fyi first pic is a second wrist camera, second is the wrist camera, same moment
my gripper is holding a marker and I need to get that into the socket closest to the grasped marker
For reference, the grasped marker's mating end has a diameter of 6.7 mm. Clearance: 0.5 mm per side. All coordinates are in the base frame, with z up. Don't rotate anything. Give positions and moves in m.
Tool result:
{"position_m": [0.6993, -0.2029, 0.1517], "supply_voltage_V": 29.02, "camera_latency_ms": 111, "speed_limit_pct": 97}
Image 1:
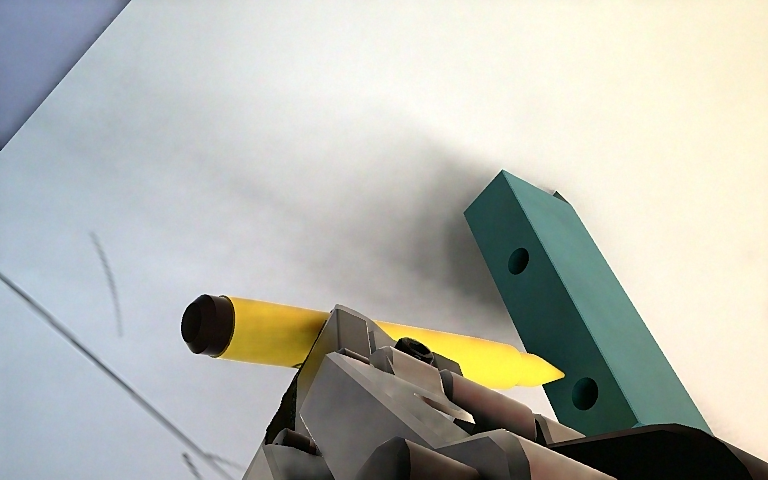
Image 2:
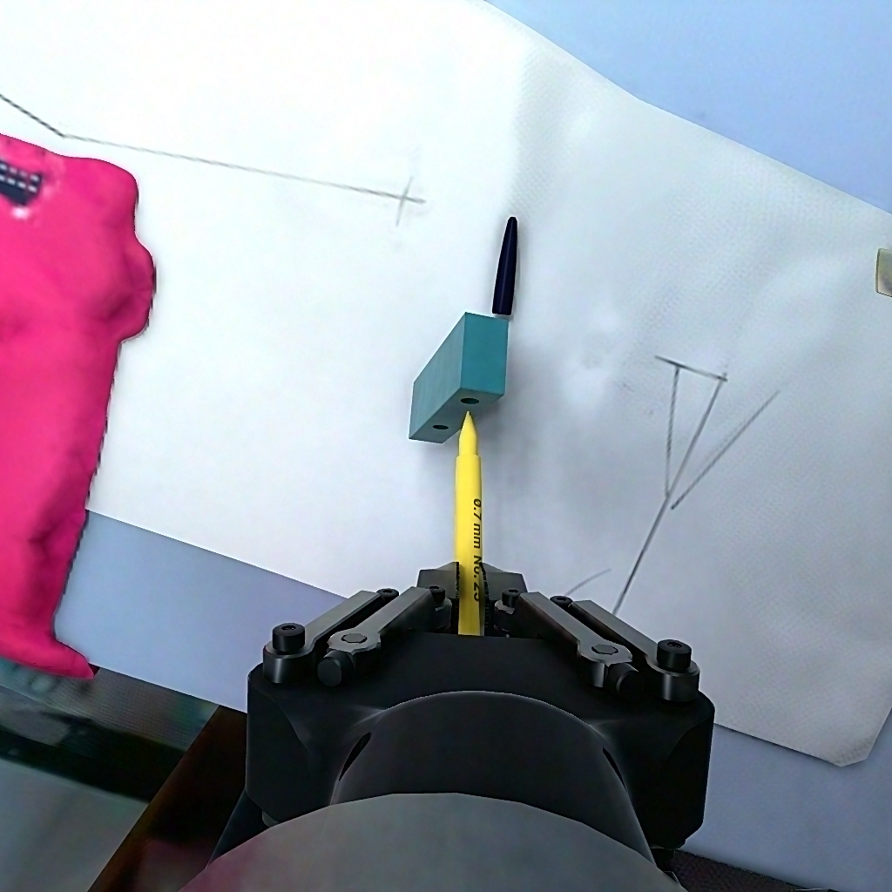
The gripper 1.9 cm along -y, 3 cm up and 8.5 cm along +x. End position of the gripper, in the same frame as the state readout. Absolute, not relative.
[0.7843, -0.2219, 0.1817]
